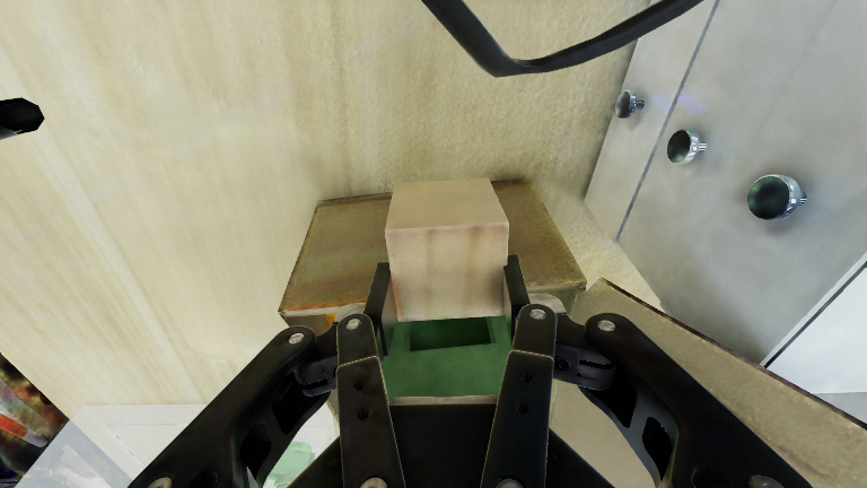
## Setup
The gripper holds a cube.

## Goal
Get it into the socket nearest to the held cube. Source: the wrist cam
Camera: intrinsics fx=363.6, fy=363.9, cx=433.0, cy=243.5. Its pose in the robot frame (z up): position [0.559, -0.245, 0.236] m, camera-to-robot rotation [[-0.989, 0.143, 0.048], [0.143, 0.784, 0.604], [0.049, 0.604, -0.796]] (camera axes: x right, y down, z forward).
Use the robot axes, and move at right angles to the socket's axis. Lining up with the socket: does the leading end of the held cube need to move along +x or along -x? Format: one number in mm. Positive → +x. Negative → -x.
2.6
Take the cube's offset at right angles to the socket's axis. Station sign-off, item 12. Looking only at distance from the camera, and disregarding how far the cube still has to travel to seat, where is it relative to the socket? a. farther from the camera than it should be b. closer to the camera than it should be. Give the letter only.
b
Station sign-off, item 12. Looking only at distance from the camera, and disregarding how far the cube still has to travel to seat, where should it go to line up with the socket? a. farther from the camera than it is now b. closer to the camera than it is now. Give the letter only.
a
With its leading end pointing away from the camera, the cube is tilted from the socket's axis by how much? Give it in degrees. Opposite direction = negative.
-8
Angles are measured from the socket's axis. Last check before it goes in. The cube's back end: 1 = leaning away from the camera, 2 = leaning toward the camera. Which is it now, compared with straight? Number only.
1
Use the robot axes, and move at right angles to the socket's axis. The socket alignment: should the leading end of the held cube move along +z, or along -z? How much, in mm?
-z, 11.8 mm
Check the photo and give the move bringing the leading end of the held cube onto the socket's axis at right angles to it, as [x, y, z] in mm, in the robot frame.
[2.6, -0.1, -11.8]
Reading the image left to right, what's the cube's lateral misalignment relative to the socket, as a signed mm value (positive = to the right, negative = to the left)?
+2.5 mm
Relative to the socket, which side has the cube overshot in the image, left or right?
Right
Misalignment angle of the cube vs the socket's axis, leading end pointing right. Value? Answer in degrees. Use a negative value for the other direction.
-3
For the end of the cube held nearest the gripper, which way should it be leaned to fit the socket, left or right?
left
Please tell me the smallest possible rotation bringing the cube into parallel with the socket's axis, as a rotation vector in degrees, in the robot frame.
[-8, 0, 3]
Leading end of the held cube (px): (448, 285)
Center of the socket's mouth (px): (446, 309)
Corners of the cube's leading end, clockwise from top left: (403, 261), (487, 255), (505, 316), (397, 322)
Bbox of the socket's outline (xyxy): [403, 274, 496, 352]
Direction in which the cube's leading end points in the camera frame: [0.06, 0.87, 0.49]
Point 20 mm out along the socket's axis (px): (443, 284)
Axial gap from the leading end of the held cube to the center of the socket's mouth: 30.7 mm
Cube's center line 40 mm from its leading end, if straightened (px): (440, 219)
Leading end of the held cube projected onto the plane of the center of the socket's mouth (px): (452, 325)
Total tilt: 9°
